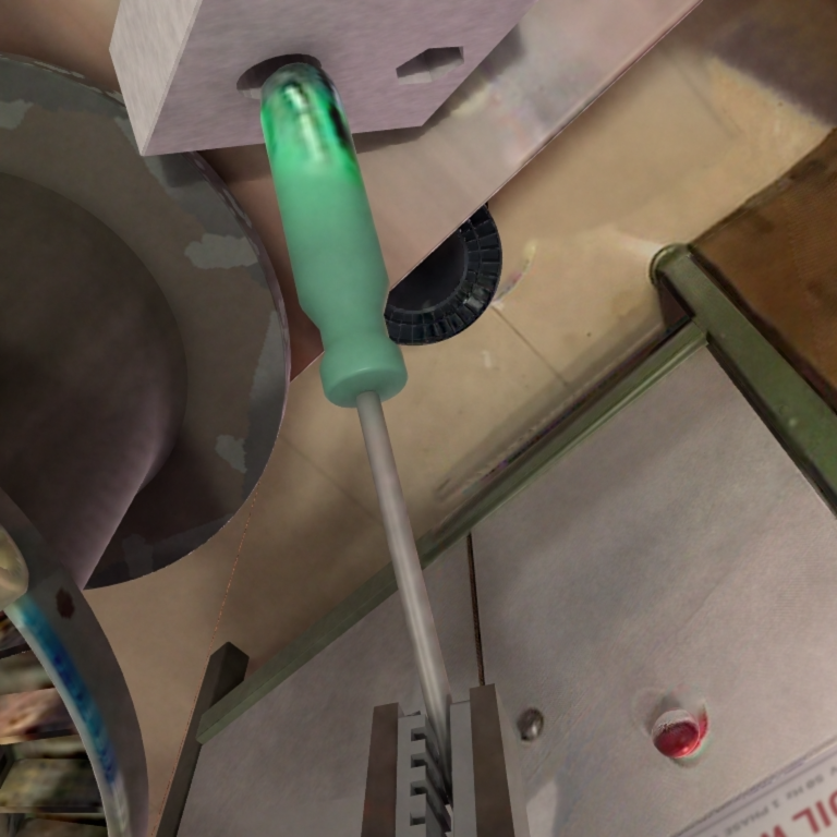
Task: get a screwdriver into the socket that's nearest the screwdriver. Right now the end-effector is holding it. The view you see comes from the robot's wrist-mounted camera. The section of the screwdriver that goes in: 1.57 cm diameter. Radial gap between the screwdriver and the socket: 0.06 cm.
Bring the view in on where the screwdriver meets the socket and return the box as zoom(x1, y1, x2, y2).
zoom(80, 0, 530, 450)
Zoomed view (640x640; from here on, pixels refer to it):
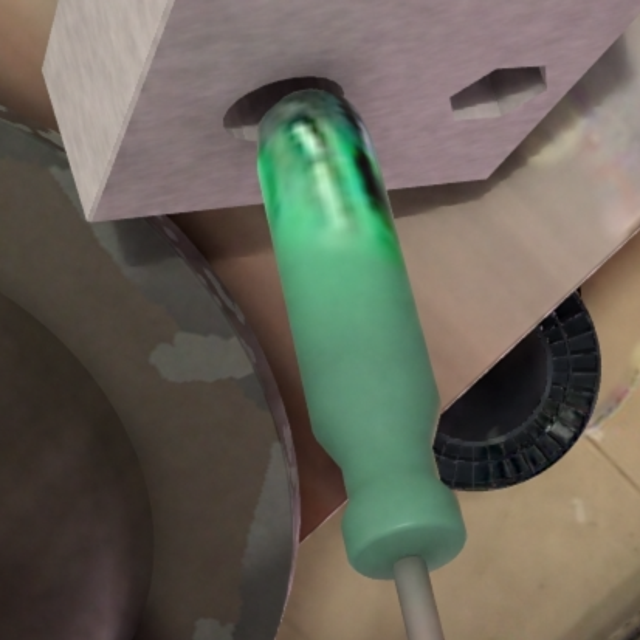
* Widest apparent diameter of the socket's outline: 125 px
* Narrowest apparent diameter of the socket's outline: 57 px
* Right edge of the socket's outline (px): (344, 92)
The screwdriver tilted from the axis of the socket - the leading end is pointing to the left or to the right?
Right
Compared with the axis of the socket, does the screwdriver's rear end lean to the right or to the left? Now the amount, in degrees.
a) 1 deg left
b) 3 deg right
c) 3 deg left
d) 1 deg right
c
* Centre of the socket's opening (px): (284, 109)
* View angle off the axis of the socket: 65 deg
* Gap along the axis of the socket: 3.3 mm
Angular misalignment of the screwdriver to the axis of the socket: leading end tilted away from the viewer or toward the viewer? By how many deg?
19 deg away
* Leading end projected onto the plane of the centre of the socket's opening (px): (299, 95)
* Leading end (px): (306, 118)
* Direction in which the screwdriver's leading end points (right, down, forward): [-0.23, -0.90, 0.38]
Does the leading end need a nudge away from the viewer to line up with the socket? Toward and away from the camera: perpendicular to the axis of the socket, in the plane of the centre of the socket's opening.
Yes
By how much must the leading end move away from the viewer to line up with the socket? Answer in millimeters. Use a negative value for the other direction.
+2.9
